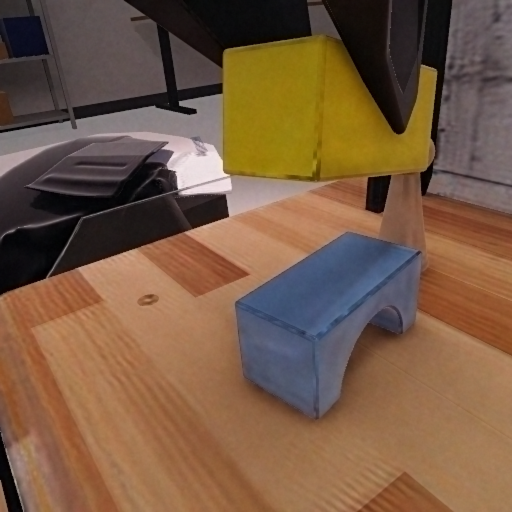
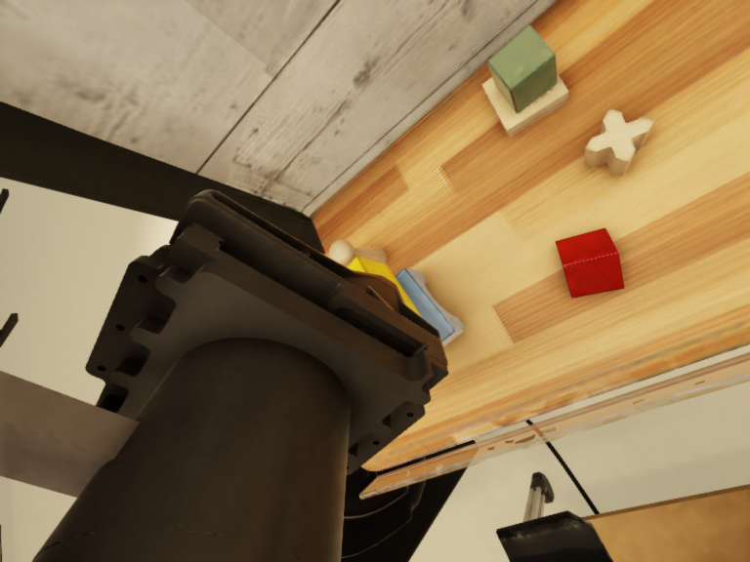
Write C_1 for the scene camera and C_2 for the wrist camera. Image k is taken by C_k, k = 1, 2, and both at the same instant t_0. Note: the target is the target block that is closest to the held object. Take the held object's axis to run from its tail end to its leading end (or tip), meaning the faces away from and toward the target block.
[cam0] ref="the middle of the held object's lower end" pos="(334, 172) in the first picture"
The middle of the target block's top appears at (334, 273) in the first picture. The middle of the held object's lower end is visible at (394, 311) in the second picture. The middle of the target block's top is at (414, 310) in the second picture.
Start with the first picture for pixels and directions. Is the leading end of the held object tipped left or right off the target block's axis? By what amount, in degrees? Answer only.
3 degrees left
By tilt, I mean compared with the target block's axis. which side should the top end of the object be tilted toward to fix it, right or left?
left
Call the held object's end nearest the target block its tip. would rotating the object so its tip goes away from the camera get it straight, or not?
yes
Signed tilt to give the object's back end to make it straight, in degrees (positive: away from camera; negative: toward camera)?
-13°
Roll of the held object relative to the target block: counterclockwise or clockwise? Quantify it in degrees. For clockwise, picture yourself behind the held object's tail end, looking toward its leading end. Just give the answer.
2 degrees counterclockwise
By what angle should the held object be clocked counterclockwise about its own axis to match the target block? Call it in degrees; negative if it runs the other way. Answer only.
-2
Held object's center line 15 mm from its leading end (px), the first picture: (337, 116)
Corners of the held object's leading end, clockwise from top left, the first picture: (220, 174), (345, 166), (428, 171), (316, 183)
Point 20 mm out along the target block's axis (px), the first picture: (334, 214)
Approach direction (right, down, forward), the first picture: [0.08, 0.89, 0.46]
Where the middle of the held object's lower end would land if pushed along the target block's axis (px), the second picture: (414, 310)
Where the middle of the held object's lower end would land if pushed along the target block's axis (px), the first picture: (334, 274)
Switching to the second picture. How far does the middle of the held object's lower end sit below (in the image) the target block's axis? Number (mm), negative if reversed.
0.2
